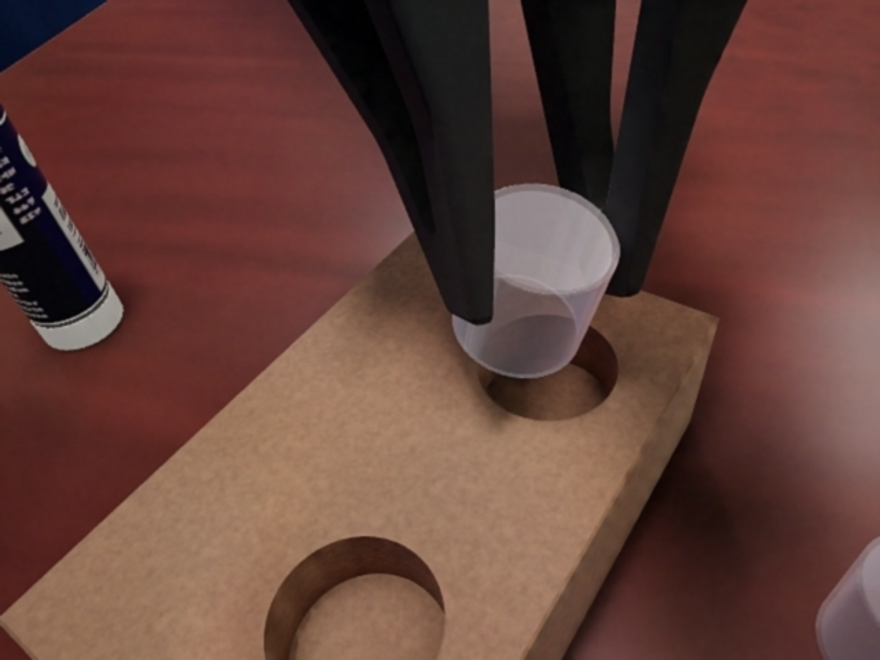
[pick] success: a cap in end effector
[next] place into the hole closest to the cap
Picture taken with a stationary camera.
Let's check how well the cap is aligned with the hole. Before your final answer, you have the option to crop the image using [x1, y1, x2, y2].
[360, 170, 680, 490]
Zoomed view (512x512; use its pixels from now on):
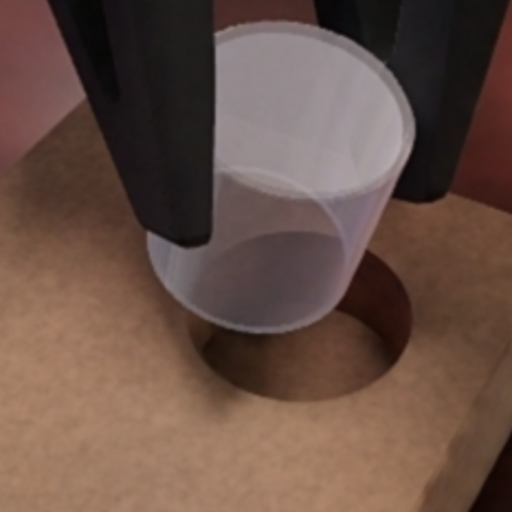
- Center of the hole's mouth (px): (297, 310)
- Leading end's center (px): (250, 245)
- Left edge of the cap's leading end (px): (147, 232)
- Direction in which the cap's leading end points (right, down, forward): [-0.09, 0.58, 0.81]
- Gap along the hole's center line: 12.0 mm
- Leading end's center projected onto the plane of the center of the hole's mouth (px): (251, 310)
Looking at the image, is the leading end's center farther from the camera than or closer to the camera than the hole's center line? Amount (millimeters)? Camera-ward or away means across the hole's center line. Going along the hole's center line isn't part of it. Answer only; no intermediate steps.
0.0 mm
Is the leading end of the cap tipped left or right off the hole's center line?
Left
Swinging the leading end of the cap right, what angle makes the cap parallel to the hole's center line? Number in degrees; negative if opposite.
12
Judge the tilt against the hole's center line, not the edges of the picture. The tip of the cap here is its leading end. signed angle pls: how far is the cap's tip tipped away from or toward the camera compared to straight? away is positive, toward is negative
+7°
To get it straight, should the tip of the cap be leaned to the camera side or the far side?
Lean it 7° to the camera side.
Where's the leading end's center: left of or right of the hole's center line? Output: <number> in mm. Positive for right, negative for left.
-5.8
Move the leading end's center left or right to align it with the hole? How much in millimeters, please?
Right, 5.8 mm
